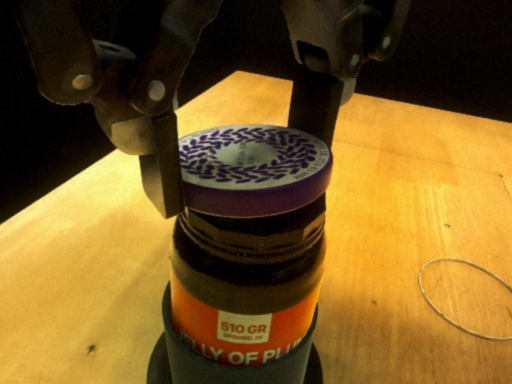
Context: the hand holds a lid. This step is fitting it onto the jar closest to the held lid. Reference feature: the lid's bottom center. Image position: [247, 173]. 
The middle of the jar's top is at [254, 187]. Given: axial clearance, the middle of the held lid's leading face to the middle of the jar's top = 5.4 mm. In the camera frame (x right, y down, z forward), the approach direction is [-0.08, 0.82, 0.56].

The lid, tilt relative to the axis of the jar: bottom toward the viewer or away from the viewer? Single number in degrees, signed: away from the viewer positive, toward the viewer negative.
-5

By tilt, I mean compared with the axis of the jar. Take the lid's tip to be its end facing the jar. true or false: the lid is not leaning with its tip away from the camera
true

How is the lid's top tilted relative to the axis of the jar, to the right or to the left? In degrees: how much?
left, 6°

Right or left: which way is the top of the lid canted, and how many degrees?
Left, 6 degrees

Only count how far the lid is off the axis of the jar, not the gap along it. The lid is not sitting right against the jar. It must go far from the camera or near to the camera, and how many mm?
Near to the camera, by 1.2 mm.

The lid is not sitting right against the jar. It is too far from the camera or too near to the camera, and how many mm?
Too far from the camera, by 1.2 mm.

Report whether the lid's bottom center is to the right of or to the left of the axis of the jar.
left

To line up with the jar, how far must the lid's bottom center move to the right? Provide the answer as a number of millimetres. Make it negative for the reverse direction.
3.3
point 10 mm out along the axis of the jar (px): [256, 166]
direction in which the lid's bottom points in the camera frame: [0.02, 0.88, 0.48]
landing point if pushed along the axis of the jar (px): [246, 184]
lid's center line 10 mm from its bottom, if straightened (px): [249, 151]
